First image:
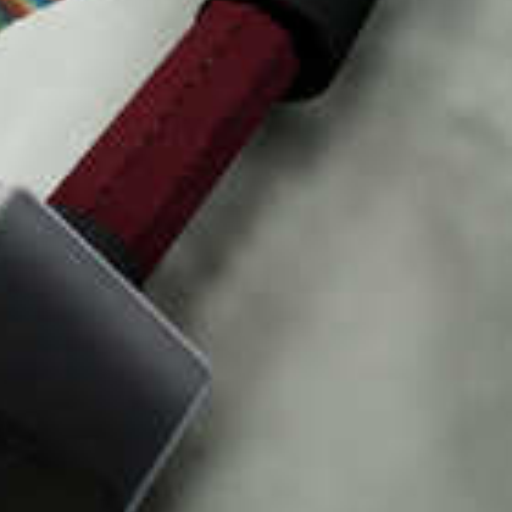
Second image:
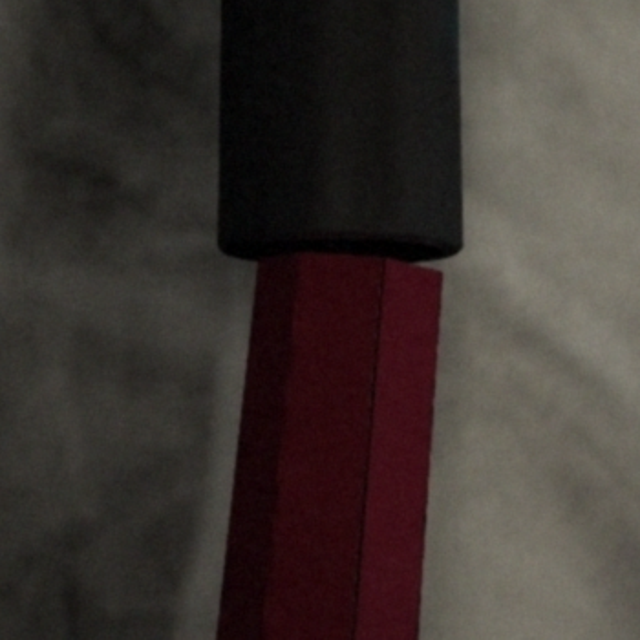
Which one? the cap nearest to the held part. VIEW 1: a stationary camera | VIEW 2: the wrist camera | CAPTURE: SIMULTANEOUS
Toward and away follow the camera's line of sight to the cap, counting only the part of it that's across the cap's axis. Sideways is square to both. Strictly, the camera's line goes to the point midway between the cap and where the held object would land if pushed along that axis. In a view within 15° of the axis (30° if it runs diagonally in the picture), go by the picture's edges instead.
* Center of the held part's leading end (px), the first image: [248, 43]
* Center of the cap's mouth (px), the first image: [264, 48]
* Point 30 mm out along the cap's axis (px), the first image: [122, 274]
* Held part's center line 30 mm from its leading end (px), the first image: [72, 269]
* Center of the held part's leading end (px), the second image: [354, 271]
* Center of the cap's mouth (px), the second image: [342, 253]
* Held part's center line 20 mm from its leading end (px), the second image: [325, 585]
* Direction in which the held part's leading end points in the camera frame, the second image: [0.07, -0.98, 0.17]
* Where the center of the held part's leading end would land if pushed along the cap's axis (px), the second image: [354, 249]
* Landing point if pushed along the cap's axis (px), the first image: [254, 33]
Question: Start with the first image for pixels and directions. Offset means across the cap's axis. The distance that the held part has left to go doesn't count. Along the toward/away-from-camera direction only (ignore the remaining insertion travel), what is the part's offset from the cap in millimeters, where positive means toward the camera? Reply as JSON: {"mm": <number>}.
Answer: {"mm": 1}
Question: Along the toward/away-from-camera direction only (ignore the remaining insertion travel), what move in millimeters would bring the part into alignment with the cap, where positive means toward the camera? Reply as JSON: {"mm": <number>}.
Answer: {"mm": -1}
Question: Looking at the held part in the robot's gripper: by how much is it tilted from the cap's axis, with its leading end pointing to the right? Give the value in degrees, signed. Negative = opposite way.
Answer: 5
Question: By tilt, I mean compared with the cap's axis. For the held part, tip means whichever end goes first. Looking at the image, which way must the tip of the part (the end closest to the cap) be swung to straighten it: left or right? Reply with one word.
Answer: left
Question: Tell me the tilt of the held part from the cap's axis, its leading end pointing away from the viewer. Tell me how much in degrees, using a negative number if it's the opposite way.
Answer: -4
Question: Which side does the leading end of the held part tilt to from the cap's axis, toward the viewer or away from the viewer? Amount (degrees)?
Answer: Toward, 4°
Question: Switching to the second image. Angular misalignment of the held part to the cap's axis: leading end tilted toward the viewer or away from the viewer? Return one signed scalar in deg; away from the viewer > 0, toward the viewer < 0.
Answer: 4
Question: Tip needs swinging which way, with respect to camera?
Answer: Toward the camera.
